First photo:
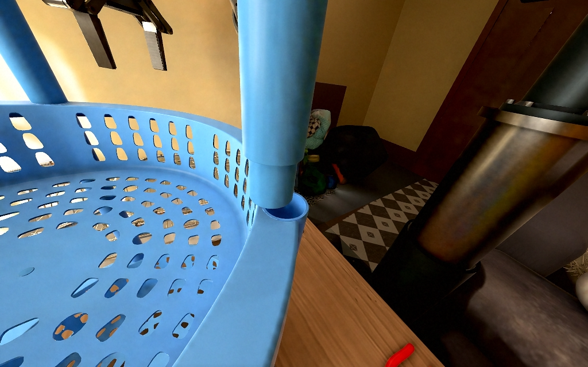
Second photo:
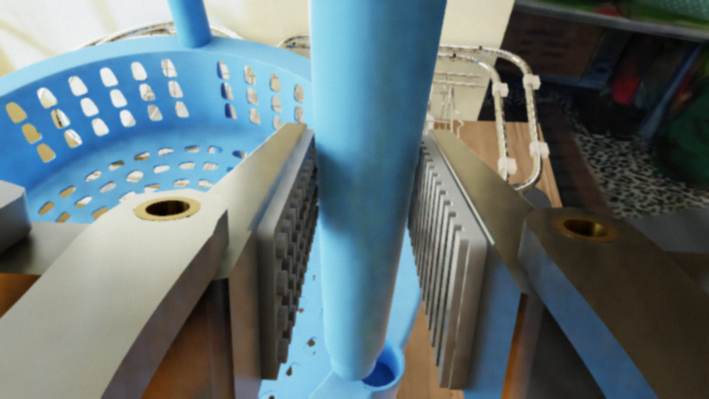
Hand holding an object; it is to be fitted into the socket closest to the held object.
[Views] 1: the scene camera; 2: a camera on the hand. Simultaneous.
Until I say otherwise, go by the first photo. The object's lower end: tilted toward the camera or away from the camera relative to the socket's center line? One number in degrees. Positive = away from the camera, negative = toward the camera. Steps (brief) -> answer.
Lower end at (271, 195)
50 mm back along its center line: (280, 38)
If it were straight, that would be at (283, 37)
The difference has a component of 1.5 px away from the camera
At about 0.62 px/mm, that's 1.5 / 0.62 = 2.4 mm
Its rear end leans asin(2.4 / 50) = 3° that way, so its lower end points toward the camera
Answer: -3
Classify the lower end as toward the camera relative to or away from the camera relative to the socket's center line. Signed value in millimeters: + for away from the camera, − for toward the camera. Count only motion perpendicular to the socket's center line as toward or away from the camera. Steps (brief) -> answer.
The first photo: lower end at (271, 195), socket at (285, 203)
The second photo: lower end at (353, 359), socket at (376, 361)
Let g be the gap along the axis, d the offset away from the first photo's camera, and s the offset to the right in the first photo
s ≈ -6.3 mm
In the first photo it looks 2.3 mm out along the axis: 0.77 g + 0.64 d + 0.03 s = 2.3
In the second photo it looks -0.6 mm out along the axis: 0.33 g + 0.85 d - 0.41 s = -0.6
Solving: g = 9.4 mm, d = -7.4 mm
Answer: -7.4
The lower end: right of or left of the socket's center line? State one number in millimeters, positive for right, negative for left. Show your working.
Lower end at (271, 195), socket at (285, 203)
Gap along the axis ≈ 9.4 mm
Pushed straight in, it lands at (270, 213)
Its miss has a component of 14.1 px left
Scale that way ≈ 2.22 px/mm
Offset = 14.1 / 2.22 = 6.4 mm
Answer: -6.4
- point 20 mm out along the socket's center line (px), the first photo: (290, 166)
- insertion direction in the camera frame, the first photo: [-0.13, 0.83, 0.54]
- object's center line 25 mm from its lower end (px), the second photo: (355, 330)
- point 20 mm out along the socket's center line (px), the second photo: (379, 342)
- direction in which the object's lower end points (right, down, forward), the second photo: [-0.03, 0.65, 0.76]
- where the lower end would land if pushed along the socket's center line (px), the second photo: (353, 367)
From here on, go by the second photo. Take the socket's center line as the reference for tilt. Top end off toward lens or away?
away
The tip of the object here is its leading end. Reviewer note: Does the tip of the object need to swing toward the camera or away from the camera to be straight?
The tip needs to swing 3° away from the camera.
